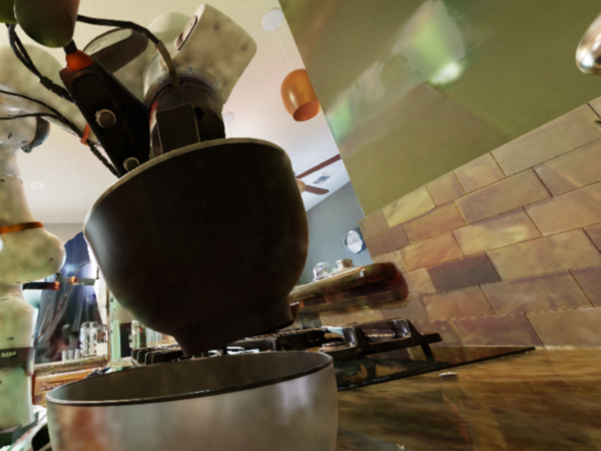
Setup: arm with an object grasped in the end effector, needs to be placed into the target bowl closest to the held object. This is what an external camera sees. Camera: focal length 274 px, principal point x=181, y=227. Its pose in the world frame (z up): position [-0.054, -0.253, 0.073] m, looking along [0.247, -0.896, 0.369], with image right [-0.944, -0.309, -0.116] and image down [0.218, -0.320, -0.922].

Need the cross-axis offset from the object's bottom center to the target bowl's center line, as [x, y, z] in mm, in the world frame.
[25.2, -0.9, 0.0]
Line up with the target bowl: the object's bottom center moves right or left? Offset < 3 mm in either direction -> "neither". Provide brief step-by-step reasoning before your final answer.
Bottom at x=238, y=338, target bowl at x=189, y=369
Gap along the axis ≈ 10.9 mm
Pushed straight in, it lands at x=243, y=364
Its miss has a component of 53.7 px right
Scale that way ≈ 2.2 px/mm
Offset = 53.7 / 2.2 = 24.4 mm
Answer: left
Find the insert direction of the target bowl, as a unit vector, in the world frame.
[0.00, 0.00, -1.00]
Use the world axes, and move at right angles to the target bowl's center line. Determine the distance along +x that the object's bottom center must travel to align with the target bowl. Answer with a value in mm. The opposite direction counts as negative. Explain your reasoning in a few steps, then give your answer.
Move right ≈ -24.4 mm, along [-0.98, -0.21, 0.00]
Move farther from the camera ≈ 6.2 mm, along [0.21, -0.98, 0.00]
x: -24.4 × -0.98 + 6.2 × 0.21 = 25.2 mm
Answer: 25.2
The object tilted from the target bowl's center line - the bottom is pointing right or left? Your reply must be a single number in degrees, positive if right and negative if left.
12
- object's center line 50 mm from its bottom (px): x=201, y=240
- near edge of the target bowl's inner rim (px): x=173, y=396
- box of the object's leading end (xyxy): [185, 318, 293, 357]
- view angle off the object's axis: 88°
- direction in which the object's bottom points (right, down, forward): [0.31, 0.87, -0.38]
